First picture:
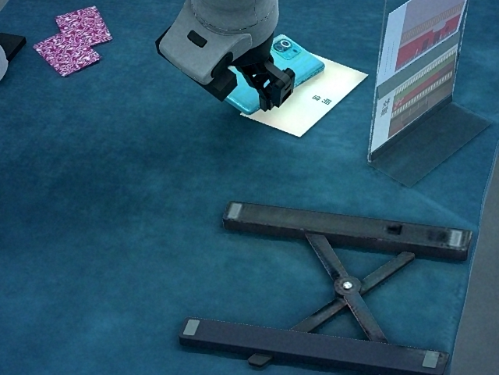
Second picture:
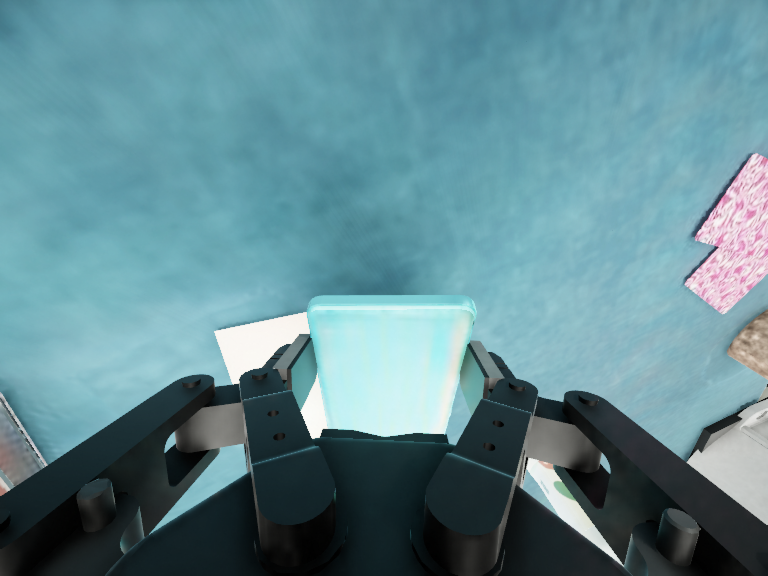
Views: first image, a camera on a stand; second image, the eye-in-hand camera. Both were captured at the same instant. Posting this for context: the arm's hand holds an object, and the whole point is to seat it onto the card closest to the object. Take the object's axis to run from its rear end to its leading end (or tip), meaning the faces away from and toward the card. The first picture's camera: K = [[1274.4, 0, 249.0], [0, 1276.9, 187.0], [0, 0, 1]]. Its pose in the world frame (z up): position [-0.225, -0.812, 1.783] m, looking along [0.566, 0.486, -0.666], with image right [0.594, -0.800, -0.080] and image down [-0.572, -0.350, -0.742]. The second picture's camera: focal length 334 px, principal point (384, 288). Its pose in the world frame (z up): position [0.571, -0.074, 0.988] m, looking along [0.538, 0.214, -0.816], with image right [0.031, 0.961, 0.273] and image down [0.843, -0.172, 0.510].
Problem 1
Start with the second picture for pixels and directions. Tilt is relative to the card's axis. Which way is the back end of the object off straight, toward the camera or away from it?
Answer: Away from the camera, by 10°.
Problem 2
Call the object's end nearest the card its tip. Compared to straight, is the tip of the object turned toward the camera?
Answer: Yes
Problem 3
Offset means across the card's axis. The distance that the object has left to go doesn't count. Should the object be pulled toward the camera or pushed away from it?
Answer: pushed
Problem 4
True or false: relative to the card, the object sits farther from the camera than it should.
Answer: False
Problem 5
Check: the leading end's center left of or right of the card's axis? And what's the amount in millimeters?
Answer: right, 36 mm
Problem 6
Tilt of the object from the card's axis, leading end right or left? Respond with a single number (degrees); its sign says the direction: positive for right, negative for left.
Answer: 19
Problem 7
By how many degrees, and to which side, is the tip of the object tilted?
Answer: 19° to the right
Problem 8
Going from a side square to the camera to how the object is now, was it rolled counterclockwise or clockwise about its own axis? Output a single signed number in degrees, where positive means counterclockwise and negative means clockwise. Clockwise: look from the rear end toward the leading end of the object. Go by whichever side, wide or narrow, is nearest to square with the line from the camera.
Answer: 1
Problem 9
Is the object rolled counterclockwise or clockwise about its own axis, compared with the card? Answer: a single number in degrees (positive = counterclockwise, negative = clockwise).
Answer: -1
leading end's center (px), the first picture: (266, 77)
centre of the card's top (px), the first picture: (303, 93)
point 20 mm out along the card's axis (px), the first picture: (302, 79)
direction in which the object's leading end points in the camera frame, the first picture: [-0.28, 0.69, 0.67]
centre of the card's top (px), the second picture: (320, 403)
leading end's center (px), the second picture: (384, 396)
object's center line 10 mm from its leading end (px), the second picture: (383, 414)
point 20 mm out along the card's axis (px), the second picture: (324, 430)
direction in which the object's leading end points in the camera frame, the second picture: [0.04, -0.68, 0.73]
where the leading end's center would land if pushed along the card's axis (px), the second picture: (372, 362)
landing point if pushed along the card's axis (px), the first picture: (268, 95)
